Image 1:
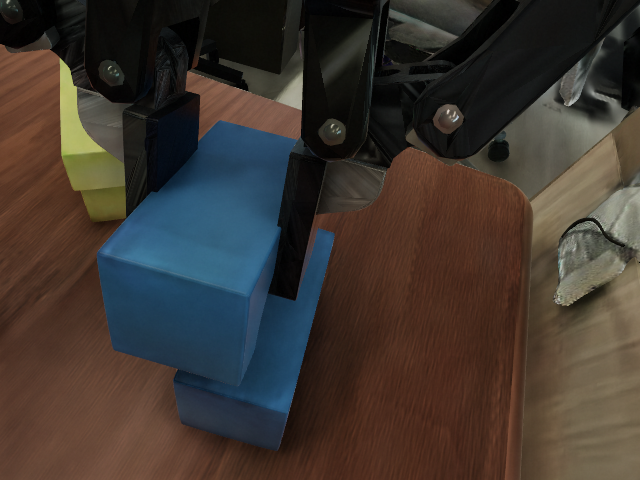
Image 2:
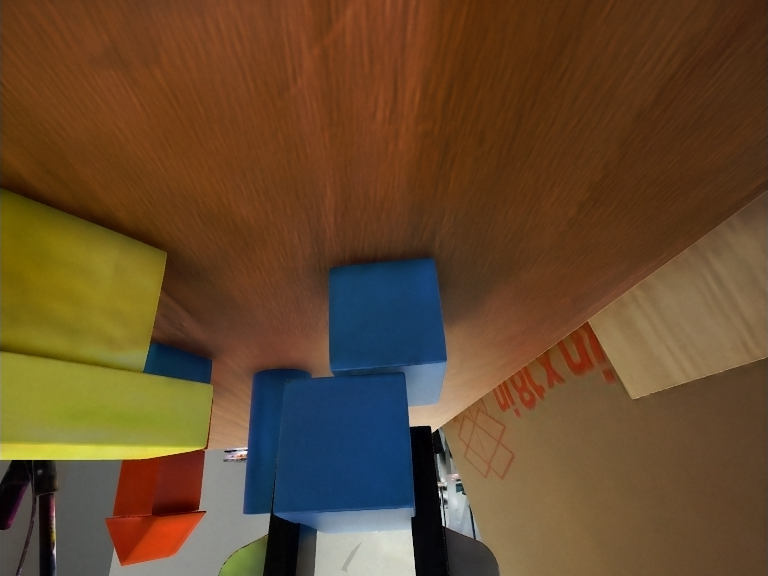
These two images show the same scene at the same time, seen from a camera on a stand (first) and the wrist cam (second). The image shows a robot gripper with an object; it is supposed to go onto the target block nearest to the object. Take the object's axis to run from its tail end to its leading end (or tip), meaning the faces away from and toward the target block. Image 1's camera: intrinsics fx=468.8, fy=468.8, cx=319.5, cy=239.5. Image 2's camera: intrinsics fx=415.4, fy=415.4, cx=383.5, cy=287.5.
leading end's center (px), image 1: [225, 277]
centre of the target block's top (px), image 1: [266, 295]
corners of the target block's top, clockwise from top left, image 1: [249, 208], [337, 231], [289, 415], [169, 382]
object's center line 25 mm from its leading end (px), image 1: [230, 201]
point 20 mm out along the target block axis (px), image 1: [271, 248]
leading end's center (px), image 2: [359, 412]
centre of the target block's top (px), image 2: [395, 391]
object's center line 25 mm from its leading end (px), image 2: [359, 506]
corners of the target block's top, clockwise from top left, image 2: [327, 371], [449, 361], [439, 404], [360, 410]
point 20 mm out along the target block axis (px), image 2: [400, 464]
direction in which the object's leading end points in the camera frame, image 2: [-0.04, -0.83, 0.56]
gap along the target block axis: 5 mm
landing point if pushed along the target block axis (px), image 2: [358, 395]
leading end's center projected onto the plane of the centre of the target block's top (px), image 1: [225, 288]
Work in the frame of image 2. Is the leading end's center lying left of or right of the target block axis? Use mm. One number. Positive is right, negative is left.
-11
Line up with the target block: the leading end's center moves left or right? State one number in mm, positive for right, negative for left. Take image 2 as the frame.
11
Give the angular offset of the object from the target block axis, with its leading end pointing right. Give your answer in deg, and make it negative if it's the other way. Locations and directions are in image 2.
1
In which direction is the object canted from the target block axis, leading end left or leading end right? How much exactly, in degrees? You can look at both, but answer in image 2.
right, 1°
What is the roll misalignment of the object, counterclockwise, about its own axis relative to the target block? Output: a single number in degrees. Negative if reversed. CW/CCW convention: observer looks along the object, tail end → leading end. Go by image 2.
-1
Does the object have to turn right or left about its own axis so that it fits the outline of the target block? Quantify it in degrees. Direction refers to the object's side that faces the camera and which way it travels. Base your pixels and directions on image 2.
left, 1°
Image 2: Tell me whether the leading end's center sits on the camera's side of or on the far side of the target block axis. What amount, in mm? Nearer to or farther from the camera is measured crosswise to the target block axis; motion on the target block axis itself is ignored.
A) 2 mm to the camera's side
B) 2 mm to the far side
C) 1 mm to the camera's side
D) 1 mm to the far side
B
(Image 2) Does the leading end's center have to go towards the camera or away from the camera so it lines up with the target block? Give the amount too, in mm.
towards, 2 mm
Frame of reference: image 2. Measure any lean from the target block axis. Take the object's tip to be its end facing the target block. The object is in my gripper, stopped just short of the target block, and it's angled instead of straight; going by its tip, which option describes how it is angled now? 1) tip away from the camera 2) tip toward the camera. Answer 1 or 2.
1
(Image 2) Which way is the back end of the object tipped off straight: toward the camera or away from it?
The back end is tipped toward the camera.
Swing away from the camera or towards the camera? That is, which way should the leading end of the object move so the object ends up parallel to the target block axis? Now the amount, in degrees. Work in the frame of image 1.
away, 9°
